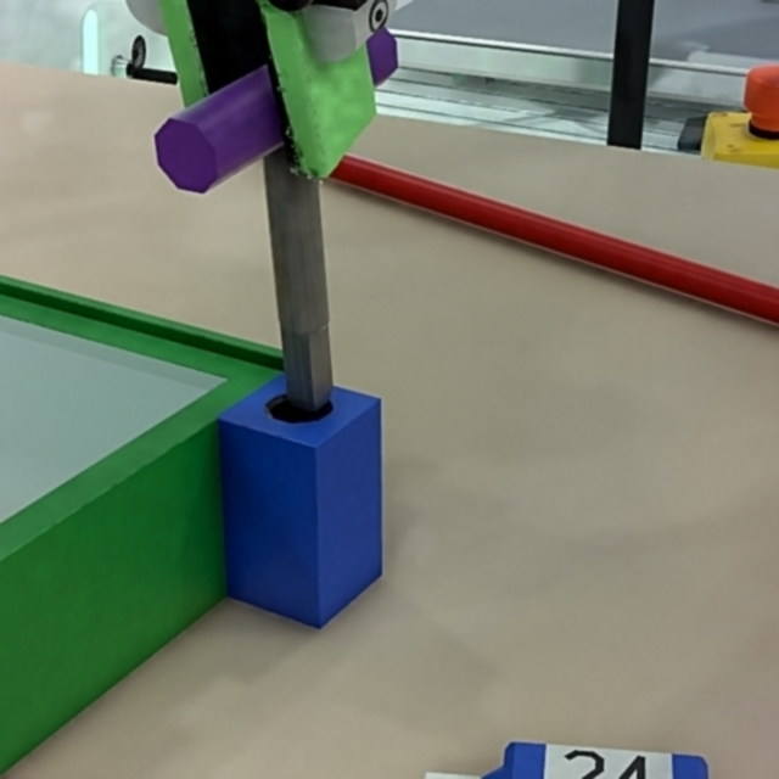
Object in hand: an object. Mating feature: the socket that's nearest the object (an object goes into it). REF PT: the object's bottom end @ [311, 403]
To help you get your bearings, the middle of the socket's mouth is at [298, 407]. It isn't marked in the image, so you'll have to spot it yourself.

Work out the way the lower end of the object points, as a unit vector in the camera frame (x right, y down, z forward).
[0.05, 0.87, 0.50]
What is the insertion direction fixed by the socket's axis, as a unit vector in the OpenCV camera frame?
[0.00, 0.90, 0.44]
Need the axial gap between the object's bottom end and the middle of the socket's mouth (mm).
2
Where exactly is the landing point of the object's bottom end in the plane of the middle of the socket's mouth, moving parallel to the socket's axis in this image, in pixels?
[311, 409]
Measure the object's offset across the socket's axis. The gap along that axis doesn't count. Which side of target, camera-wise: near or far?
Near.
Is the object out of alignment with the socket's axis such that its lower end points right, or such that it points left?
right
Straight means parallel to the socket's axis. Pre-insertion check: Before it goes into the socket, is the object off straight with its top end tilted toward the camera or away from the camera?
Its top end is tilted 3° toward the camera.
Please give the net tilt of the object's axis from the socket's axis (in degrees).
5
